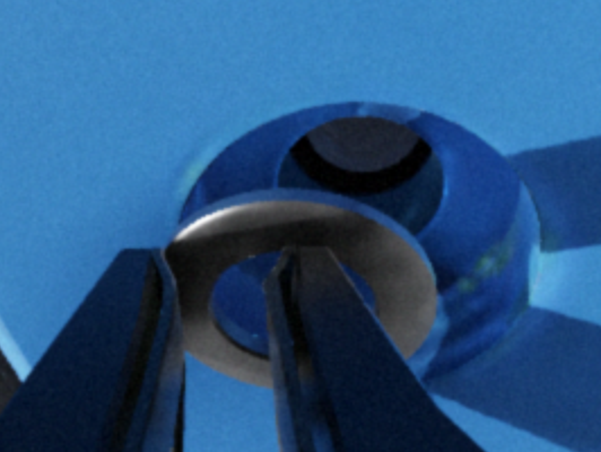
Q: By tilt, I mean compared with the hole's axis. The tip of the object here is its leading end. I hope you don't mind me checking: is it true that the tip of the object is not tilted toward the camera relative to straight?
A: No
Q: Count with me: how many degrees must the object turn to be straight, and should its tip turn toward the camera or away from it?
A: 8 degrees, away from the camera.
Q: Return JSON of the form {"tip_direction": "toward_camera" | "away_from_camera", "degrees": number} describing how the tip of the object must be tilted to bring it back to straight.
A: {"tip_direction": "away_from_camera", "degrees": 8}
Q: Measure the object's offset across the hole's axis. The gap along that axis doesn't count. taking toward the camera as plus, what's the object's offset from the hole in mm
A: -1.2 mm
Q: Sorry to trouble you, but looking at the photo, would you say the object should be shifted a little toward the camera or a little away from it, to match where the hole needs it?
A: toward
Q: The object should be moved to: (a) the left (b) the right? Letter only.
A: b
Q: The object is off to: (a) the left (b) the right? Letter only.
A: a
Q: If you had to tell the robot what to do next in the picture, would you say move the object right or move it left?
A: I'd say move it right.
